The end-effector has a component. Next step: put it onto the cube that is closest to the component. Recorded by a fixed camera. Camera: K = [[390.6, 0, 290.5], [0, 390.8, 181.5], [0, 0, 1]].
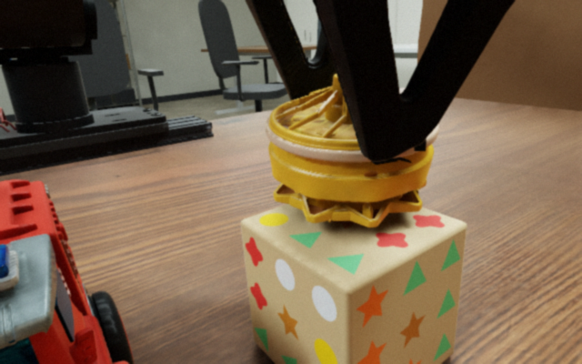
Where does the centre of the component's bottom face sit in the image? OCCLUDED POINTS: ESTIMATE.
x=347, y=186
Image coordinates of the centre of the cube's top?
x=349, y=219
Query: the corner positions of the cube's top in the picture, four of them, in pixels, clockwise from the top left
x=238, y=217, x=349, y=179, x=470, y=221, x=349, y=289
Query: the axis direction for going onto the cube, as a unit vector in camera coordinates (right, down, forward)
[0.05, 0.93, 0.35]
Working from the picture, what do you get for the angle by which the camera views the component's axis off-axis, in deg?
62
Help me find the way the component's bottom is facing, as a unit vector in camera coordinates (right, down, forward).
[0.03, 0.89, 0.45]
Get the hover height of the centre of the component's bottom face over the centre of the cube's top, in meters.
0.006
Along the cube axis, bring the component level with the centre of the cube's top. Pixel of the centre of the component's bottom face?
x=347, y=203
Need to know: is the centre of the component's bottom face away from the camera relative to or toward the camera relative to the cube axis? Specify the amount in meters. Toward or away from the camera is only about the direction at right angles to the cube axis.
0.012 m away
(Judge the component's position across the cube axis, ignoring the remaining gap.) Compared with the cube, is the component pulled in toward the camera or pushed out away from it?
Pushed out
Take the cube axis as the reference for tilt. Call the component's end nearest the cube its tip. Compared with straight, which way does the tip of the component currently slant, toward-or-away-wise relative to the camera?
Away from the camera
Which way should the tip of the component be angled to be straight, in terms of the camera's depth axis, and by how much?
Toward the camera, 6°
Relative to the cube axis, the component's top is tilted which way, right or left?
right
